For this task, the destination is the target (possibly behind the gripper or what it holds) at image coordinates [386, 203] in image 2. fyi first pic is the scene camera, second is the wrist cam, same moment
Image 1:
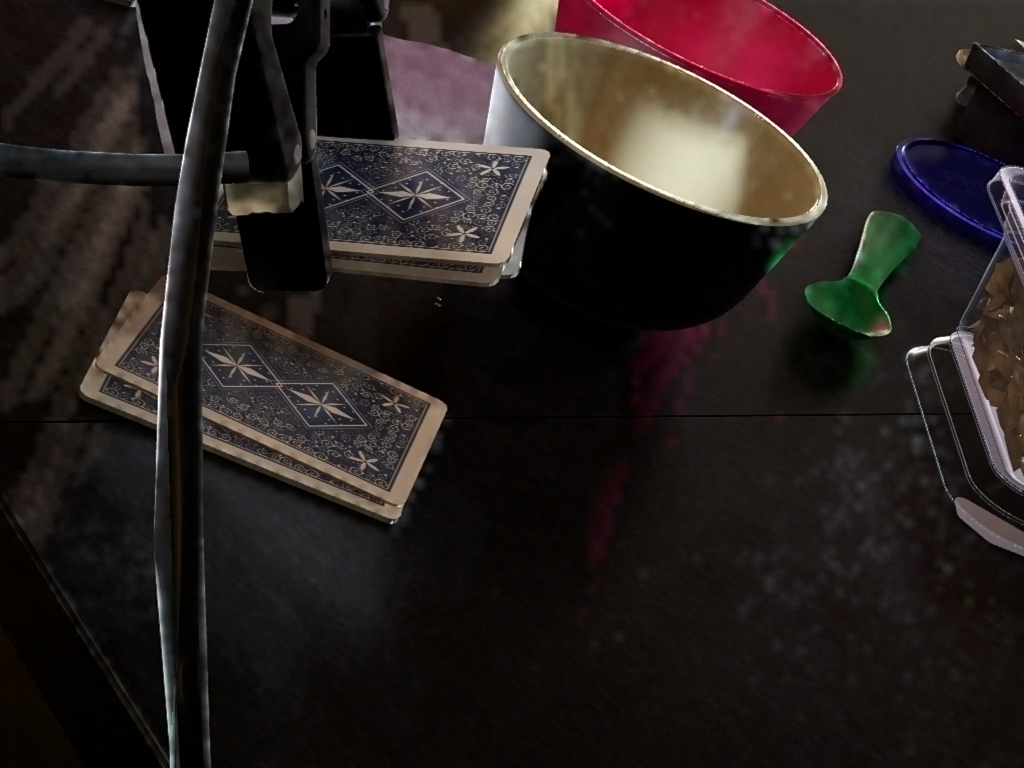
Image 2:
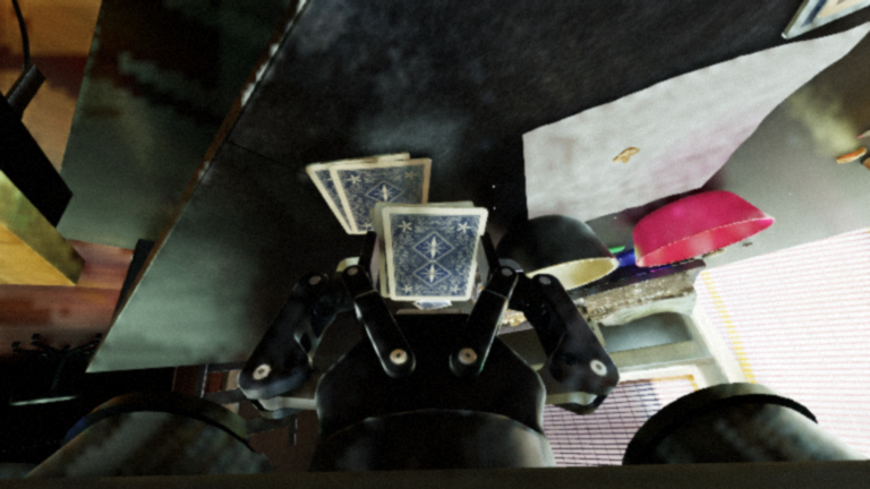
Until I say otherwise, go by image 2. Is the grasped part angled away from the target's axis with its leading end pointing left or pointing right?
right

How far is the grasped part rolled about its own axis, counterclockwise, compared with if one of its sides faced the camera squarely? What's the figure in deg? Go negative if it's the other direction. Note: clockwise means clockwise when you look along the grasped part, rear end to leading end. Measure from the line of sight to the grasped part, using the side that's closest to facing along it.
0

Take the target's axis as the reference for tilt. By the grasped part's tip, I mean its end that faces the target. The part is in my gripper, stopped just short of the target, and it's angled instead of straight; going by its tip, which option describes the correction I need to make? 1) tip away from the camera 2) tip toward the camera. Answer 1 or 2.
2

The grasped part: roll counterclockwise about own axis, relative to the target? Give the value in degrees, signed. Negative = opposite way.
1

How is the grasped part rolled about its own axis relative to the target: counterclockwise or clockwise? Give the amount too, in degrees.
1 degree counterclockwise

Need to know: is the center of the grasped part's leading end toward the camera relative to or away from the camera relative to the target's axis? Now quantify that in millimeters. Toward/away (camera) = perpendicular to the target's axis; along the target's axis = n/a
3.6 mm away

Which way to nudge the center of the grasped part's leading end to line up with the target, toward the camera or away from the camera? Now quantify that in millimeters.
3.6 mm toward

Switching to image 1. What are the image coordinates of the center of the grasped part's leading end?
[367, 215]

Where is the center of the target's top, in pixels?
[279, 384]

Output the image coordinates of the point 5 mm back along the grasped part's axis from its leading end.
[366, 199]

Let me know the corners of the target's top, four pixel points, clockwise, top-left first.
[164, 271], [451, 403], [403, 508], [90, 364]

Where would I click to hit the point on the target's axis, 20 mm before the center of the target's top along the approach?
[304, 324]

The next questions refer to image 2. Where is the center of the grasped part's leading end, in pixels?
[426, 256]

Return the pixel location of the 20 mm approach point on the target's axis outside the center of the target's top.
[388, 226]

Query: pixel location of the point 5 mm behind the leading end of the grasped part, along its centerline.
[426, 261]

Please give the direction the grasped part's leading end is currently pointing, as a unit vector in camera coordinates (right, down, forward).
[-0.02, -0.66, 0.75]

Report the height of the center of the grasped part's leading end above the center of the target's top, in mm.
46.2

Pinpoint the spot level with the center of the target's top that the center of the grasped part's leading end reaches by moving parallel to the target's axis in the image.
[417, 202]

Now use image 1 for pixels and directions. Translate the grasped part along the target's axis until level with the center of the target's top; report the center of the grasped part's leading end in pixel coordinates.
[308, 352]

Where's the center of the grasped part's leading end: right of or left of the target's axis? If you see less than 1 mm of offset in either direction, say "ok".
right

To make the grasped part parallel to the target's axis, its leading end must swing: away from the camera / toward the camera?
toward

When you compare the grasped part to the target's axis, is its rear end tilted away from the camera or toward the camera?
toward
